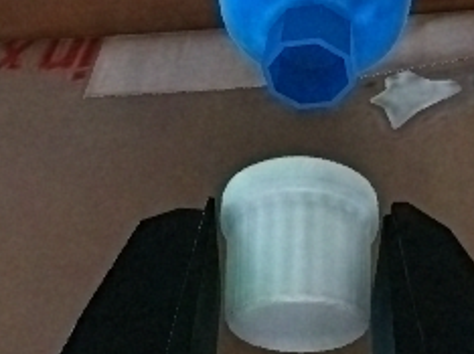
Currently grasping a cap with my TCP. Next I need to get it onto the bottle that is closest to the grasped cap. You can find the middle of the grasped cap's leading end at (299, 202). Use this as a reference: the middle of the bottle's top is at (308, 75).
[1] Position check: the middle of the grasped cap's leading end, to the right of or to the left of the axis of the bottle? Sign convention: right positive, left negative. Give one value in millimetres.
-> +1
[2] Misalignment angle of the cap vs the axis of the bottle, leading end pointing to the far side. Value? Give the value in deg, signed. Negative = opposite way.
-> 0
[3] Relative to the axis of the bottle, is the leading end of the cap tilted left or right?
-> Left
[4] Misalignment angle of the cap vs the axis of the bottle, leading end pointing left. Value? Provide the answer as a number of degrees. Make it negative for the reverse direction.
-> +4
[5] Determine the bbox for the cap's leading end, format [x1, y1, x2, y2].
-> [223, 152, 376, 242]
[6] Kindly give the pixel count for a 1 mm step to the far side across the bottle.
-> 3.5
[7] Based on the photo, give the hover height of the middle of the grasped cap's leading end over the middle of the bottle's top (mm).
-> 34 mm
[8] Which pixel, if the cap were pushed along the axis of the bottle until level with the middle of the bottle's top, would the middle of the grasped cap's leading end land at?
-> (312, 73)
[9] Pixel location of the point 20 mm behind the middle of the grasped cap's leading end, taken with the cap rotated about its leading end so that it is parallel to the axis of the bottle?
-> (289, 307)
